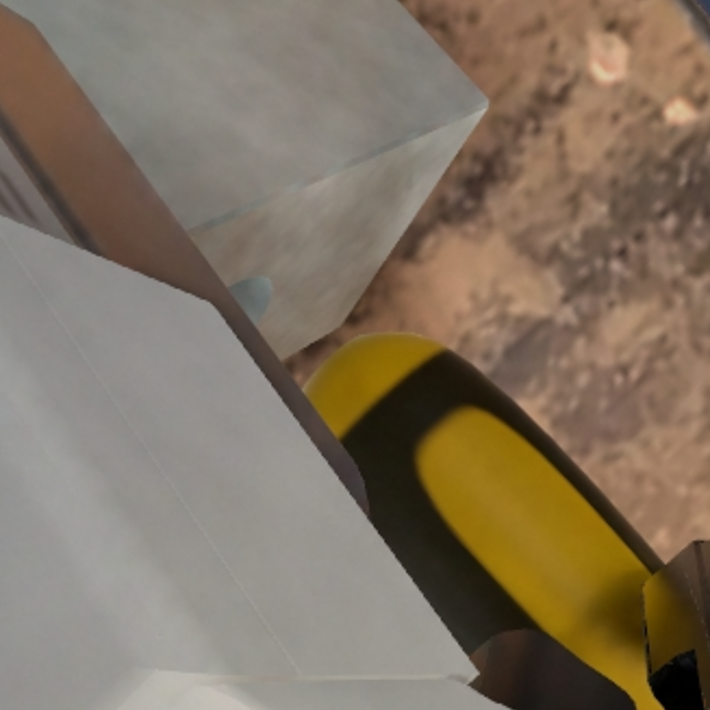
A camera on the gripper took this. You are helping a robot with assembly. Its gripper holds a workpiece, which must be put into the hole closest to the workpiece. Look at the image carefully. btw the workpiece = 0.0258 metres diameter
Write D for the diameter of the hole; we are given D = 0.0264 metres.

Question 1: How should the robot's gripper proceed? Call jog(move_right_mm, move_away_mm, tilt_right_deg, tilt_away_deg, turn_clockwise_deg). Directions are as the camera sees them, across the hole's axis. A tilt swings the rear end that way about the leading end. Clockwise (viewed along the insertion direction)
jog(-11.1, 14.9, 1, -1, 0)
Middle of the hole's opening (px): (195, 352)
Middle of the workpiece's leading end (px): (327, 358)
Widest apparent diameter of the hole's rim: 208 px
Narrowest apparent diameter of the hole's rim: 61 px
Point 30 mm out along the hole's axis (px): (360, 523)
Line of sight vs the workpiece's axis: 79 deg
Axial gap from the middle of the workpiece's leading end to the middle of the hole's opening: 15.2 mm
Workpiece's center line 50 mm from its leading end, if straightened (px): (620, 666)
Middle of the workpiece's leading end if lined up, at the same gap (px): (279, 439)
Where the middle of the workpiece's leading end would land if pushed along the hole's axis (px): (235, 262)
